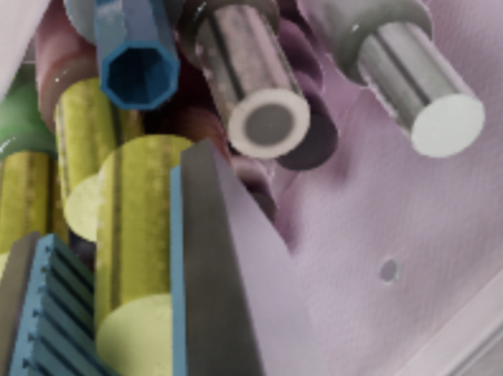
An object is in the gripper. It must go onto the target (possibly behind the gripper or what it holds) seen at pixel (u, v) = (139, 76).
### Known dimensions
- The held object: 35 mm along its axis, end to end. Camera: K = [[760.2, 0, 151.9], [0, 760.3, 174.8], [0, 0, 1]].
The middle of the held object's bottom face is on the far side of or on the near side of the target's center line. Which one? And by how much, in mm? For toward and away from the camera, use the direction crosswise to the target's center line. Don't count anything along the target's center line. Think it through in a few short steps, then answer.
Leading end at (158, 181), target at (139, 76)
Gap along the axis ≈ 25.9 mm
Pushed straight on, it lands at (145, 105)
Its miss has a component of 29.7 px to the far side
Scale that way ≈ 4.38 px/mm
Offset = 29.7 / 4.38 = 6.8 mm
=> far side, 6.8 mm

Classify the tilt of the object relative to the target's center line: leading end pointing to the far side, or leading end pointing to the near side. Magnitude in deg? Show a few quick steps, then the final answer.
Leading end at (158, 181)
30 mm back along its center line: (166, 315)
If it were straight, that would be at (181, 306)
The difference has a component of 7.2 px to the far side
At about 4.88 px/mm, that's 7.2 / 4.88 = 1.5 mm
Its back end leans asin(1.5 / 30) = 3° that way, so its leading end points to the near side
=> near side, 3°

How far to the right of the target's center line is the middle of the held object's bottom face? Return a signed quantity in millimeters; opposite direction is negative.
+0.1

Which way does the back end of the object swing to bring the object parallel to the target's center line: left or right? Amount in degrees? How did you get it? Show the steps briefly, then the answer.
Leading end at (158, 181)
30 mm back along its center line: (166, 315)
If it were straight, that would be at (181, 306)
The difference has a component of 15.8 px left
At about 7.0 px/mm, that's 15.8 / 7.0 = 2.3 mm
Its back end leans asin(2.3 / 30) = 4° that way, so its leading end points right
=> right, 4°
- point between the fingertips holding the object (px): (149, 259)
